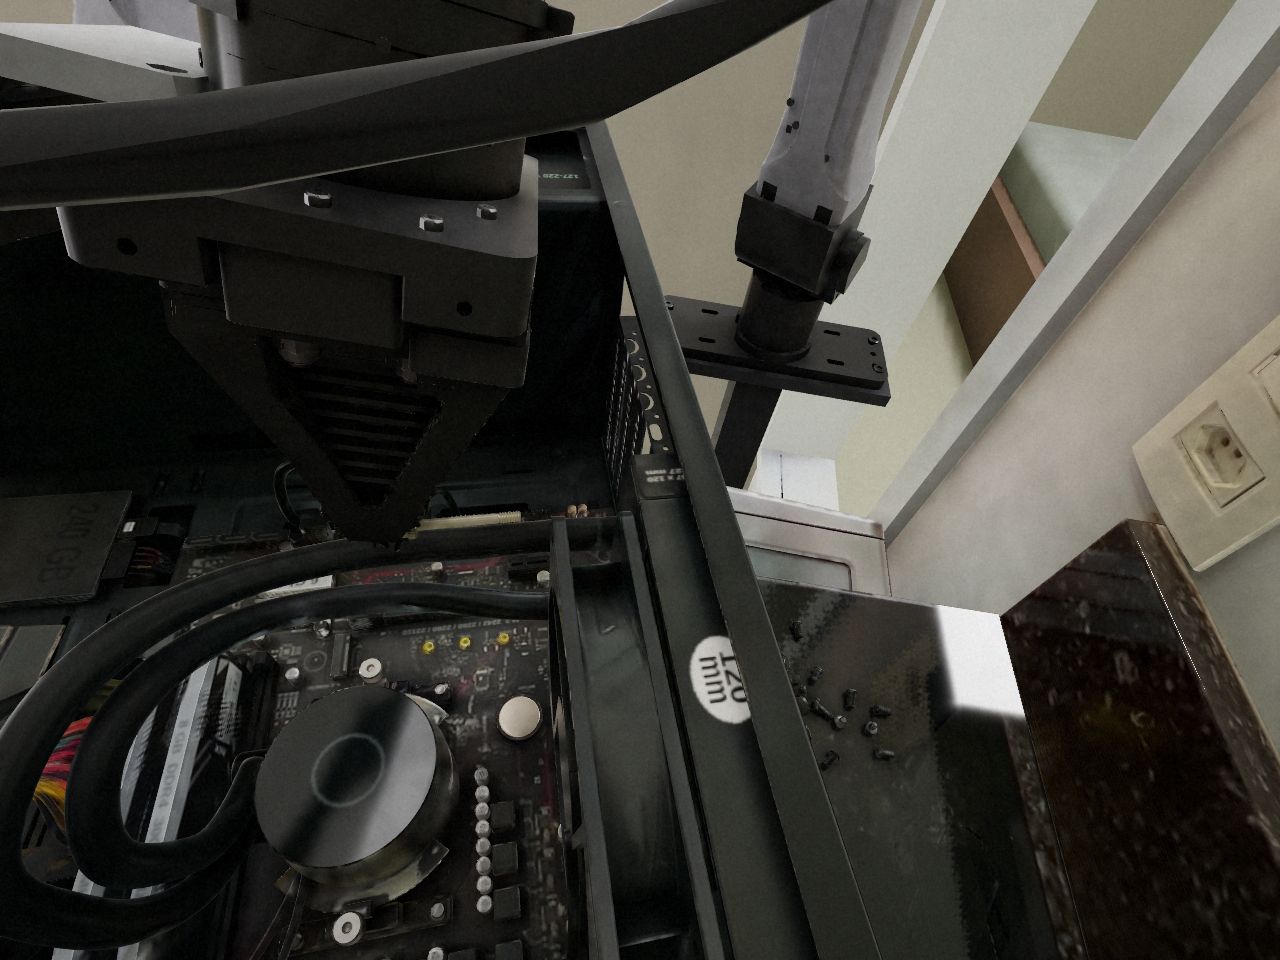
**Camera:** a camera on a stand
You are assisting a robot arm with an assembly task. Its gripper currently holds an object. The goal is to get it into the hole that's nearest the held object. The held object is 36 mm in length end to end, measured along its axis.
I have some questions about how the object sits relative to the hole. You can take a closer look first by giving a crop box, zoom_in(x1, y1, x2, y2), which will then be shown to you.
zoom_in(400, 420, 580, 600)
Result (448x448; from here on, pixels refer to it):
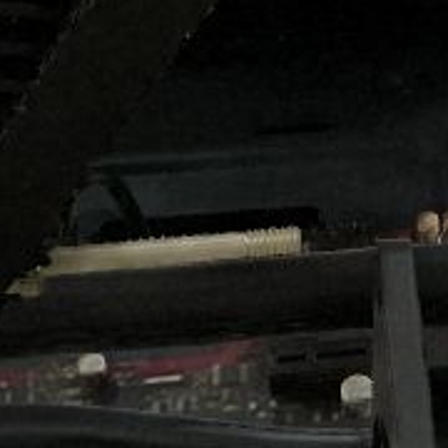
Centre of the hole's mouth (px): (379, 303)
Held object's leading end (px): (301, 239)
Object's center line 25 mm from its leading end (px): (86, 258)
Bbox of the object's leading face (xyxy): [299, 225, 302, 253]
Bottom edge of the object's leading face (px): (302, 253)
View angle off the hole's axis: 87°
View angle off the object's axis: 89°
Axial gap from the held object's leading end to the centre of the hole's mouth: 9 mm
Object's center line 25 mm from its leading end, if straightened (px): (86, 257)
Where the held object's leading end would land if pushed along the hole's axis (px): (374, 233)
